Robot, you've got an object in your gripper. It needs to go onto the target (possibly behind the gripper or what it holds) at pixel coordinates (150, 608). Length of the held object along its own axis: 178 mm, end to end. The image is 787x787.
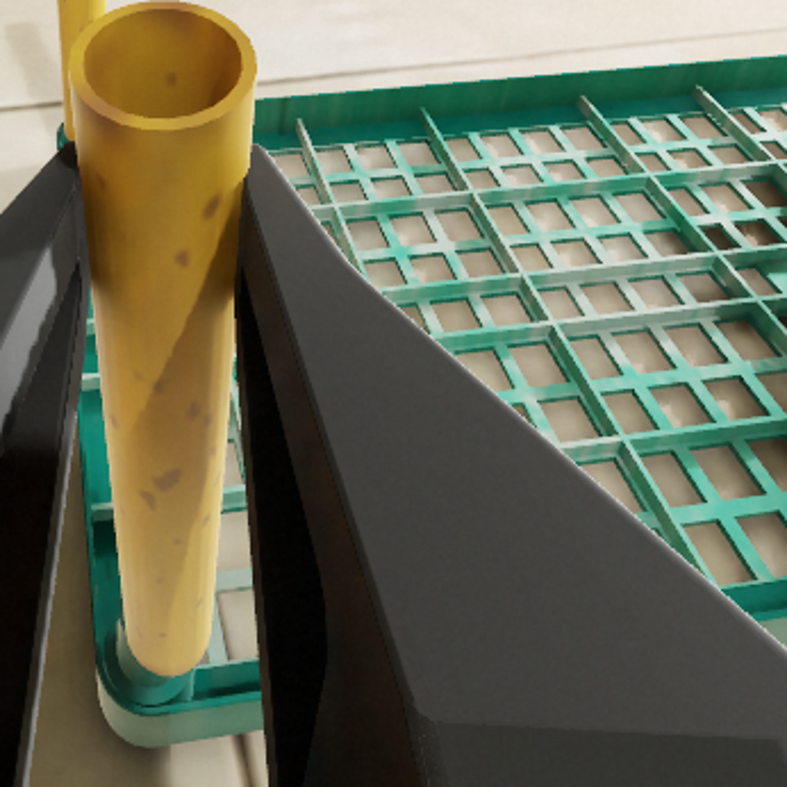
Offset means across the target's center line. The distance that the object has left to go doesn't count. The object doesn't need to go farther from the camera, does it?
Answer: Yes, it does.

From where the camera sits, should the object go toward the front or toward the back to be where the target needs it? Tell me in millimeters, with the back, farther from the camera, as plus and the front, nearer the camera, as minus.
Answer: +5.8 mm

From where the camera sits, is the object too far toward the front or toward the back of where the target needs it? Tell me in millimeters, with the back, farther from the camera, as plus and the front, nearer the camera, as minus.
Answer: -5.8 mm

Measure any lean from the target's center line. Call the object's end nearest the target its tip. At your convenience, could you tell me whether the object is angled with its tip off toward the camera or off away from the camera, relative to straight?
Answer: Away

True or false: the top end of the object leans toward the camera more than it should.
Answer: True

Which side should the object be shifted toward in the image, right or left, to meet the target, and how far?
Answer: Left, 4.4 mm

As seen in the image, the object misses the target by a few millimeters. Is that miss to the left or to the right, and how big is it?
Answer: To the right, 4.4 mm
